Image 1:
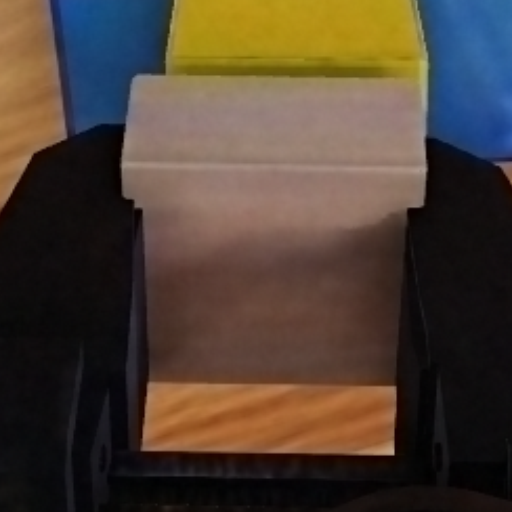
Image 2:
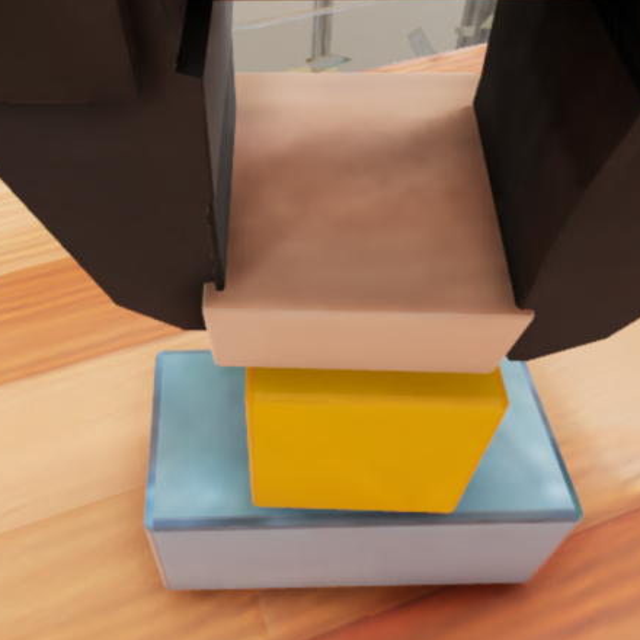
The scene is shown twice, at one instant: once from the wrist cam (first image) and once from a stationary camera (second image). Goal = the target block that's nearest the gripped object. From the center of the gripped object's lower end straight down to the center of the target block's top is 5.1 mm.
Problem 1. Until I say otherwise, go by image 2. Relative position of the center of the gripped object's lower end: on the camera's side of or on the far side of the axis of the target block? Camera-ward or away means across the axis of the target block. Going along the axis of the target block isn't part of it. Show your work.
Image 2: leading end at (345, 249), target block at (363, 290)
Image 1: leading end at (274, 185), target block at (296, 180)
Let g be the gap along the axis, d the offset away from image 2's camera, and s the offset to the right in image 2
s ≈ -2.8 mm
In image 2 it looks 4.4 mm out along the axis: 0.62 g + 0.78 d + 0.02 s = 4.4
In image 1 it looks 0.6 mm out along the axis: 0.49 g - 0.86 d + 0.17 s = 0.6
Solving: g = 5.1 mm, d = 1.7 mm
Answer: Far side
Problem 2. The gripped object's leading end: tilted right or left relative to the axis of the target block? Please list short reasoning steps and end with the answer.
Leading end at (345, 249)
10 mm back along its center line: (353, 202)
If it were straight, that would be at (352, 188)
The difference has a component of 3.0 px right
At about 9.45 px/mm, that's 3.0 / 9.45 = 0.3 mm
Its back end leans asin(0.3 / 10) = 2° that way, so its leading end points left
Answer: Left
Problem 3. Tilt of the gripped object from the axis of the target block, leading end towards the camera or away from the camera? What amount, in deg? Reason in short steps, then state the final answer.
Leading end at (345, 249)
10 mm back along its center line: (353, 202)
If it were straight, that would be at (352, 188)
The difference has a component of 12.5 px towards the camera
At about 6.44 px/mm, that's 12.5 / 6.44 = 1.9 mm
Its back end leans asin(1.9 / 10) = 11° that way, so its leading end points away from the camera
Answer: Away, 11 deg
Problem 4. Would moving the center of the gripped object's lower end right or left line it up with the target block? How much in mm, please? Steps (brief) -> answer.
Leading end at (345, 249), target block at (363, 290)
Gap along the axis ≈ 5.1 mm
Pushed straight on, it lands at (342, 276)
Its miss has a component of 22.9 px left
Scale that way ≈ 8.3 px/mm
Offset = 22.9 / 8.3 = 2.8 mm
Answer: Right, 2.8 mm
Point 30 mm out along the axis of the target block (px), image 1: (298, 335)
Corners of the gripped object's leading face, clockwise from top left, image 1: (131, 71), (420, 76), (405, 290), (140, 285)
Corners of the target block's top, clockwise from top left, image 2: (250, 204), (458, 205), (515, 406), (242, 400)
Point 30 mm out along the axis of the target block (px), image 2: (394, 85)
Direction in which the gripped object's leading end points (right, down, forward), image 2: [0.05, 0.58, 0.81]
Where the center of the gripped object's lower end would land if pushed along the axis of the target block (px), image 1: (274, 162)
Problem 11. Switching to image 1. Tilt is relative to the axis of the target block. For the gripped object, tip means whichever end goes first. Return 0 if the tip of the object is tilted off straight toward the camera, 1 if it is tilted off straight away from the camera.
0
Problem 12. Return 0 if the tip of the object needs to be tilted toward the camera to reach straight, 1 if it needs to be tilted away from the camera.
1
